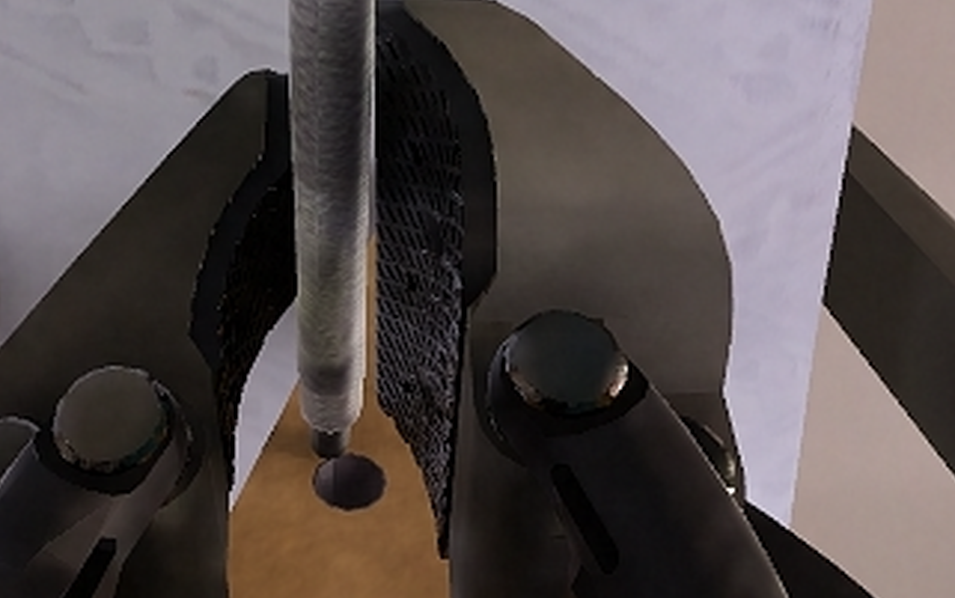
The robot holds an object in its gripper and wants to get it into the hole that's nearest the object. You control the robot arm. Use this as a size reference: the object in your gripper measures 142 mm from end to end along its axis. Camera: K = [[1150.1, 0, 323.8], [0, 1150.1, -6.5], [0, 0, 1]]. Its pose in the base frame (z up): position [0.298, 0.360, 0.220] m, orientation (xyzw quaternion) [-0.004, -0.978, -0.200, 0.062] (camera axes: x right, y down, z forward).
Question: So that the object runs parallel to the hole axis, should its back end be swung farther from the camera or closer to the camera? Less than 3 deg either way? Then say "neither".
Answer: Farther
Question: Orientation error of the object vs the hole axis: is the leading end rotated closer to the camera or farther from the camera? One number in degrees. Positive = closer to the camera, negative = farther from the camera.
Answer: -16.7
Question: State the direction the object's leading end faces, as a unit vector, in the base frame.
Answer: [-0.04, 0.96, -0.29]
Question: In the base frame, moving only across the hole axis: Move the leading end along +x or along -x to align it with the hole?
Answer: -x
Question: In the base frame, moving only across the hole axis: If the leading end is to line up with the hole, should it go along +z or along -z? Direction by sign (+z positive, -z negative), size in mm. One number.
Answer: 6.7
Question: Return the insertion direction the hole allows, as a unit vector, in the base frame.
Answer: [-0.01, 1.00, 0.00]
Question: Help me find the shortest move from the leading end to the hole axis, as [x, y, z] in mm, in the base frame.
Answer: [-2.2, 0.0, 6.7]
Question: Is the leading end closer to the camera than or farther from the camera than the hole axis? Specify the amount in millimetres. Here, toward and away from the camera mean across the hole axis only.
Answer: 6.4 mm farther
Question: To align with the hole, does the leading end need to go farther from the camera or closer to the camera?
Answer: Closer
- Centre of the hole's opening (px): [349, 481]
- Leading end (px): [329, 441]
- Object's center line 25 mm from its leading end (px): [331, 347]
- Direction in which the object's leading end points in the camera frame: [-0.01, 0.77, 0.64]
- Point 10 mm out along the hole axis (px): [350, 429]
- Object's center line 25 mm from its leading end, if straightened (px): [330, 308]
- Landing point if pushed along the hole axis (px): [329, 448]
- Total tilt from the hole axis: 16.7 deg
